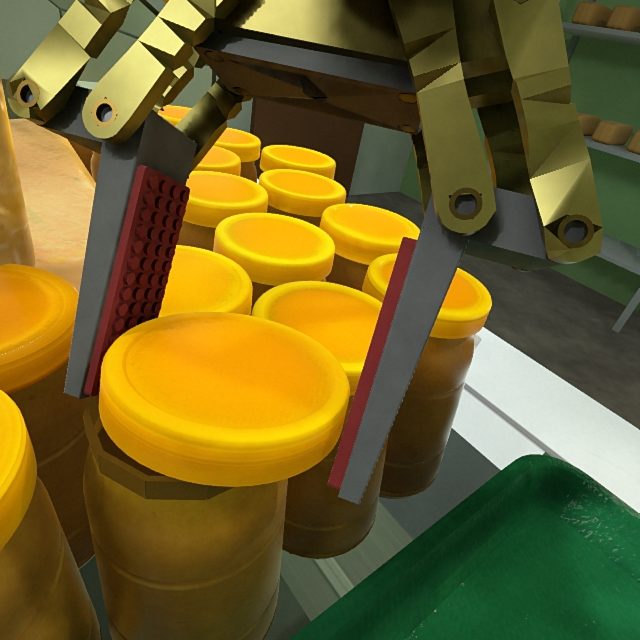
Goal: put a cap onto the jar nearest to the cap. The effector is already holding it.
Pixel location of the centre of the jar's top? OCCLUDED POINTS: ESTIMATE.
[191, 400]

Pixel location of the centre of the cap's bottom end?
[229, 396]

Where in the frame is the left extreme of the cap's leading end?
[102, 388]

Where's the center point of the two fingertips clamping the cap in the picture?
[220, 438]

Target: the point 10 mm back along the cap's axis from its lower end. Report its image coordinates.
[234, 363]

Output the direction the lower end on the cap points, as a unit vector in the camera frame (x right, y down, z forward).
[-0.21, 0.89, 0.40]

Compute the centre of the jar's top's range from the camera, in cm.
12.8 cm

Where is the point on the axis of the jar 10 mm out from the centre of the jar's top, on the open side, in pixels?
[192, 373]

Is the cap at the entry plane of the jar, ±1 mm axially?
No

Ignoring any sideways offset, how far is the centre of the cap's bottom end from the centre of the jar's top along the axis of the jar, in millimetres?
9.6 mm

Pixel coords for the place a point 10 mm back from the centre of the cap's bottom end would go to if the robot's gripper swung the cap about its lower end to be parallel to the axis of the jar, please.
[232, 366]

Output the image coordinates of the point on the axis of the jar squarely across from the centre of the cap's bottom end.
[192, 374]

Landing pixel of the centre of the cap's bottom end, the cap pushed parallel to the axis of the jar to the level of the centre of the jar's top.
[226, 423]

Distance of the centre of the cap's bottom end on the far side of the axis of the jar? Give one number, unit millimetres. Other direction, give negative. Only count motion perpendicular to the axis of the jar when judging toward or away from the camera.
-8.0

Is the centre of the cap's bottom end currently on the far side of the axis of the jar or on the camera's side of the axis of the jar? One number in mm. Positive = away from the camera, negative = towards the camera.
-8.0

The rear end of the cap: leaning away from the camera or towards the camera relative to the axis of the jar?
Away

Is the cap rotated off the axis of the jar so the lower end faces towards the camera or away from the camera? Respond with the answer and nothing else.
Towards

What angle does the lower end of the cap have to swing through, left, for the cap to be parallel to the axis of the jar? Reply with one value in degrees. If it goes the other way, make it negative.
-3
